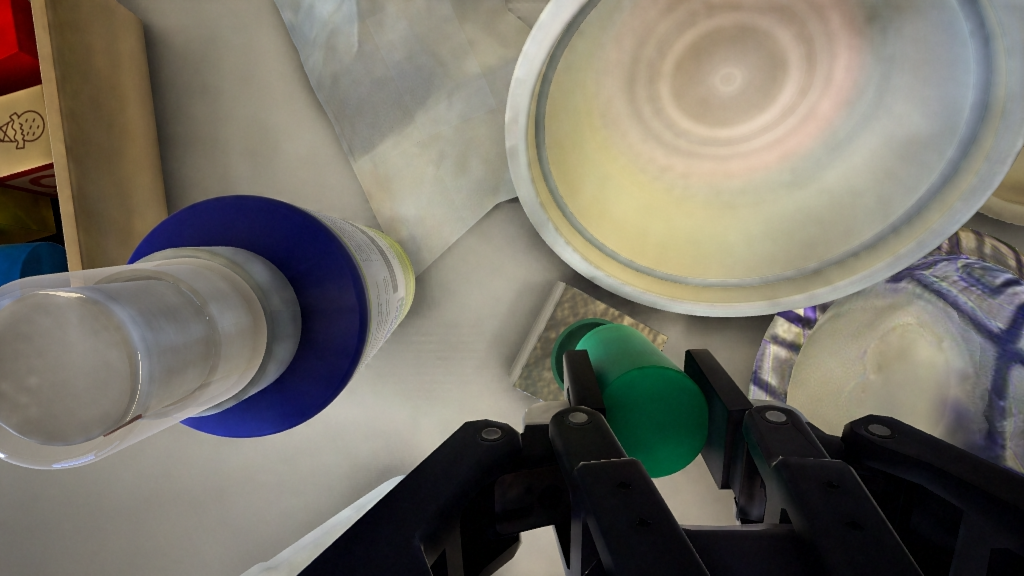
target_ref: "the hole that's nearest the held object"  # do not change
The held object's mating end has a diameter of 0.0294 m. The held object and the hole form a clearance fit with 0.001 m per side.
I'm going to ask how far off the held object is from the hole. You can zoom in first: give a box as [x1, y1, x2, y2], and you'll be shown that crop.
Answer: [480, 230, 690, 440]
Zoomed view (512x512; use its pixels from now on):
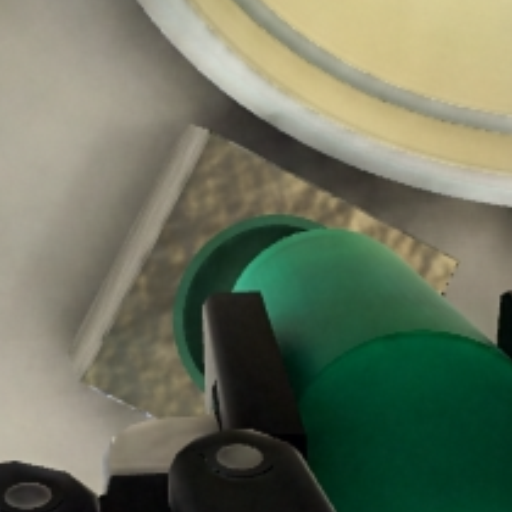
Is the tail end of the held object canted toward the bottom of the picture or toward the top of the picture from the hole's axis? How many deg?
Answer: 3 deg down
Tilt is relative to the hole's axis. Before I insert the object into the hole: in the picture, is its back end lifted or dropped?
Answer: Dropped
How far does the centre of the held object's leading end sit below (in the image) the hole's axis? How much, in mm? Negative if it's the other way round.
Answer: -5
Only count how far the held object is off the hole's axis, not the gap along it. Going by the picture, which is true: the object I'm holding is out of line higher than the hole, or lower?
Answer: higher
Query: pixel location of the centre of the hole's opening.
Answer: (275, 317)
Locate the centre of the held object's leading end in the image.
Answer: (325, 327)
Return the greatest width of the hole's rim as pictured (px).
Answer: 187
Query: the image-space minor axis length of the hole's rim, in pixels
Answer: 181
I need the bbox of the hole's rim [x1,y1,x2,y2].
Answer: [183, 224, 367, 410]
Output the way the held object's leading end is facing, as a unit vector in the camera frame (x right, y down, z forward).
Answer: [0.01, -0.12, 0.99]
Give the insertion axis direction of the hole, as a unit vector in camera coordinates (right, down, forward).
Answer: [-0.09, -0.06, 0.99]
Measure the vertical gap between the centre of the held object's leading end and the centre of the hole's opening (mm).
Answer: 33
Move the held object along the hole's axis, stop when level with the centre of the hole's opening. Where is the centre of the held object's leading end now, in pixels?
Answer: (274, 290)
